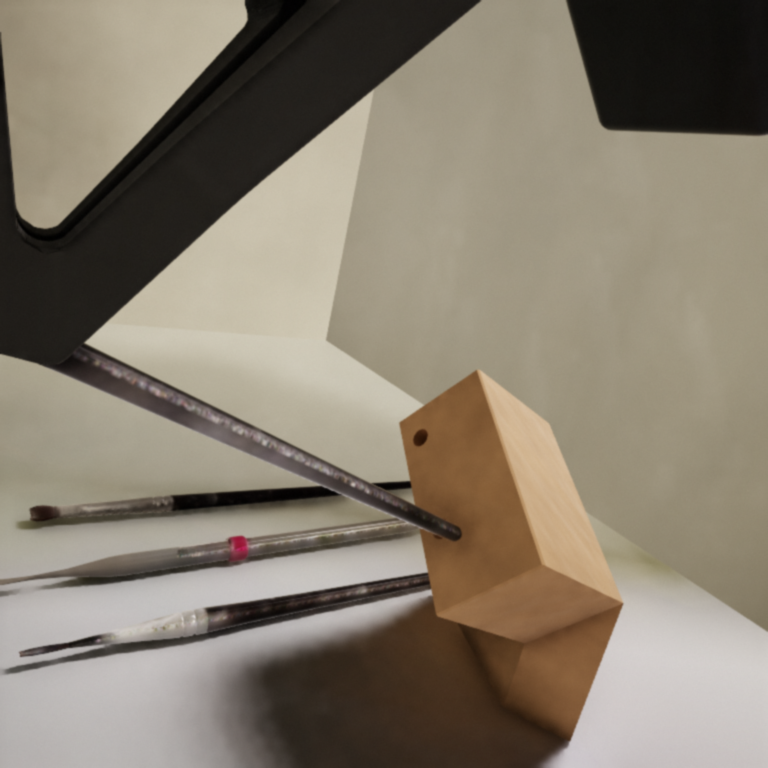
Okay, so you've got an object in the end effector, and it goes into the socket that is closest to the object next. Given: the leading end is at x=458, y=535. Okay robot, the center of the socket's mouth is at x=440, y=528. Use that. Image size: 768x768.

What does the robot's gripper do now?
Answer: Move the object 0.68 cm farther from the camera. Then push it straight in.
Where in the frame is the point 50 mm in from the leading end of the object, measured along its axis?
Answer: x=298, y=461
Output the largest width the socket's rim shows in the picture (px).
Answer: 21 px
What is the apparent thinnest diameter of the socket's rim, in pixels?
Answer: 16 px
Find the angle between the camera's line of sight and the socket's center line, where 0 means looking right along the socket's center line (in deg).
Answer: 42°
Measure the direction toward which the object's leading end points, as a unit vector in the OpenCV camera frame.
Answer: [0.66, 0.43, 0.62]
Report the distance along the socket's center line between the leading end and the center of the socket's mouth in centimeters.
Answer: 0.10 cm
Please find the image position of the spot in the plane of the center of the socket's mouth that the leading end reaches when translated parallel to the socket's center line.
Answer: x=460, y=536
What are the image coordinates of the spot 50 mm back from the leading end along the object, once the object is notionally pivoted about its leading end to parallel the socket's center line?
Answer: x=295, y=460
